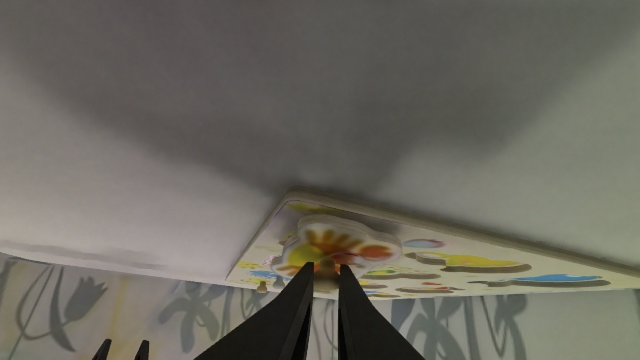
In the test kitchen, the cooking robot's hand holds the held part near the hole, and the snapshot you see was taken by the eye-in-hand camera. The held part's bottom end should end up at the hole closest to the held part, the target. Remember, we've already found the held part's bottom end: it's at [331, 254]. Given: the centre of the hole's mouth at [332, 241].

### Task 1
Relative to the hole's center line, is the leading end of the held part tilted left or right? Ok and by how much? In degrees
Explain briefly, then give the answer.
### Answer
Leading end at [331, 254]
10 mm back along its center line: [329, 277]
If it were straight, that would be at [329, 278]
The difference has a component of 0.2 px right
At about 2.4 px/mm, that's 0.2 / 2.4 = 0.1 mm
Its tail end leans asin(0.1 / 10) = 1° that way, so its leading end points left
=> 1 degree left
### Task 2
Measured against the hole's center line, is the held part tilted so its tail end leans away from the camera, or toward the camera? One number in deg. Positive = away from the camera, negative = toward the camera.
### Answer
-13
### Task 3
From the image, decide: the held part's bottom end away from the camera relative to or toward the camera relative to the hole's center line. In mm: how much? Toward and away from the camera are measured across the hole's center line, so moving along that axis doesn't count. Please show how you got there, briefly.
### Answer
Leading end at [331, 254], hole at [332, 241]
Gap along the axis ≈ 9.1 mm
Pushed straight in, it lands at [332, 234]
Its miss has a component of 7.6 px toward the camera
Scale that way ≈ 0.56 px/mm
Offset = 7.6 / 0.56 = 13.6 mm
=> 13.6 mm toward
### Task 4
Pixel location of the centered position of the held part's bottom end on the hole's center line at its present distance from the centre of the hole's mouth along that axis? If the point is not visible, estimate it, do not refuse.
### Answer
[331, 260]
